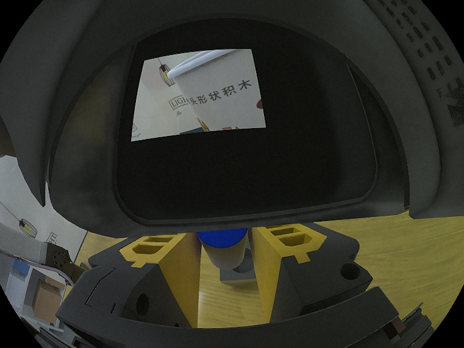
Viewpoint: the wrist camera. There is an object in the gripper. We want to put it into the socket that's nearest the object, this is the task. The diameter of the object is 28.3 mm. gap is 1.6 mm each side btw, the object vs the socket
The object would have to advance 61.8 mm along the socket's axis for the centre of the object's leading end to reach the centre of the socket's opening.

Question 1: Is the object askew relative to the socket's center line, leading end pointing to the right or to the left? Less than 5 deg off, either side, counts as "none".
none
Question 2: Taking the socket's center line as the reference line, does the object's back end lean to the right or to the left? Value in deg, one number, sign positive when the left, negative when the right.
0
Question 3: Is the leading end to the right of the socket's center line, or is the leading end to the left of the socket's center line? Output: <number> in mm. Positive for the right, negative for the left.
-14
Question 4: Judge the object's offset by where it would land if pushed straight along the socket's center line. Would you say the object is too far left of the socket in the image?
Yes
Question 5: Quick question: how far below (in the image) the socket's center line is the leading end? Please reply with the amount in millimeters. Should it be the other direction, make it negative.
10
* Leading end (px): (226, 253)
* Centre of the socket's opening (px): (241, 259)
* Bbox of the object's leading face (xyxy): [209, 237, 244, 270]
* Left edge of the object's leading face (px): (209, 253)
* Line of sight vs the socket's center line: 14 deg
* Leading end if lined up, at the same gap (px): (243, 242)
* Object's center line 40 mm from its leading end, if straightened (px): (223, 235)
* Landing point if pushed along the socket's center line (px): (229, 268)
